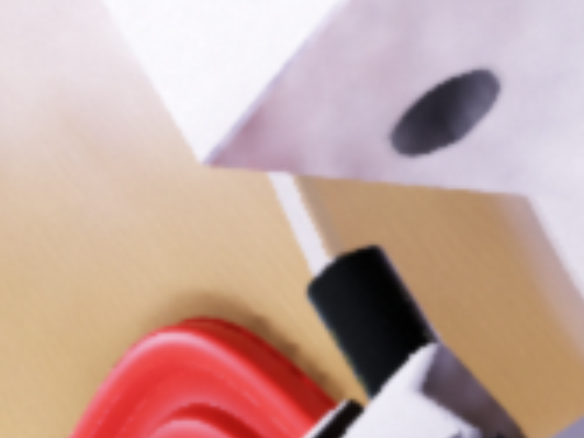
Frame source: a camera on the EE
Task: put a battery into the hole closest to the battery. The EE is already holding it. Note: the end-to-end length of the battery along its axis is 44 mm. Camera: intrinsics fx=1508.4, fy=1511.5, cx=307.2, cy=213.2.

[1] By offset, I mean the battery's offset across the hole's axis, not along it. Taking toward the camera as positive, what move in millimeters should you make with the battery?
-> -7.4 mm

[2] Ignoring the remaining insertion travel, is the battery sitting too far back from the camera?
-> No.

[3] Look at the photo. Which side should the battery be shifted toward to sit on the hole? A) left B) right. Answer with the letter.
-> B

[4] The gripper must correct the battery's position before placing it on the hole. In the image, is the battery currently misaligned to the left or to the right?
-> To the left

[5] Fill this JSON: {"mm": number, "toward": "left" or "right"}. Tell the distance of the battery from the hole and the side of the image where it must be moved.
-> {"mm": 19.8, "toward": "right"}

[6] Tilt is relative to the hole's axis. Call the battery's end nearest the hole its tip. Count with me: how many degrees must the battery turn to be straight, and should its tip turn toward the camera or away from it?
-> 8 degrees, away from the camera.

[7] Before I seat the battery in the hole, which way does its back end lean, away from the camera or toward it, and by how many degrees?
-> Away from the camera, by 8 degrees.

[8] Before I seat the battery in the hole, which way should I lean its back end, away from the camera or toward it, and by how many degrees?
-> Toward the camera, by 8 degrees.
